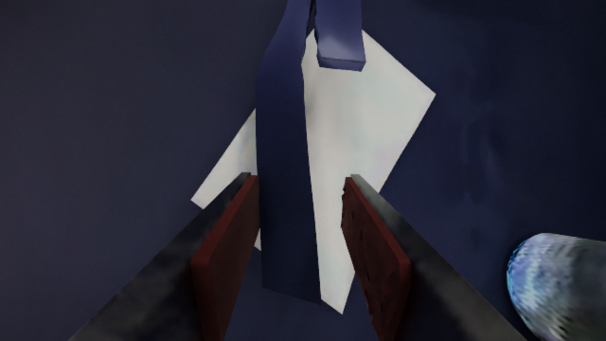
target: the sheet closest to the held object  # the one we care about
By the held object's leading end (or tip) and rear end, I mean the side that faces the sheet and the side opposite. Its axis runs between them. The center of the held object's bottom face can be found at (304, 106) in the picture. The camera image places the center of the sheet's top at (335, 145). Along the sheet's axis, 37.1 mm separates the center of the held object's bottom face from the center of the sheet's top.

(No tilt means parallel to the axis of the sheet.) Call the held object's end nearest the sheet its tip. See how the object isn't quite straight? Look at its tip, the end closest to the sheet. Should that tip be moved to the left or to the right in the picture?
Left
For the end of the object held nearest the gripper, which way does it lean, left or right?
left
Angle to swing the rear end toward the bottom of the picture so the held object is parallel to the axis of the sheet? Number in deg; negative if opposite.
0.5
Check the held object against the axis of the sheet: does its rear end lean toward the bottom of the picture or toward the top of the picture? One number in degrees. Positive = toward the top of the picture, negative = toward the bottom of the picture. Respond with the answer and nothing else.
0.5
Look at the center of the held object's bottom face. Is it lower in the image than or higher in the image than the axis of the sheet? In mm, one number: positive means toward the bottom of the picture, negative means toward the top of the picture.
-7.3
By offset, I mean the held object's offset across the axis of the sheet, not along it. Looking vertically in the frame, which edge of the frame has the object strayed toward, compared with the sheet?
The top edge
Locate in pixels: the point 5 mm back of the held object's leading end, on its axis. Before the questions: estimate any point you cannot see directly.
(304, 100)
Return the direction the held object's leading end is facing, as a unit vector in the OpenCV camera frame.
[0.00, 0.11, 0.99]
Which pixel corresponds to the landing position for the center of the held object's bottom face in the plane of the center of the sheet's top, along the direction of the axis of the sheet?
(290, 131)
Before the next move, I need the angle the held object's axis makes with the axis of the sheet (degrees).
12.9°
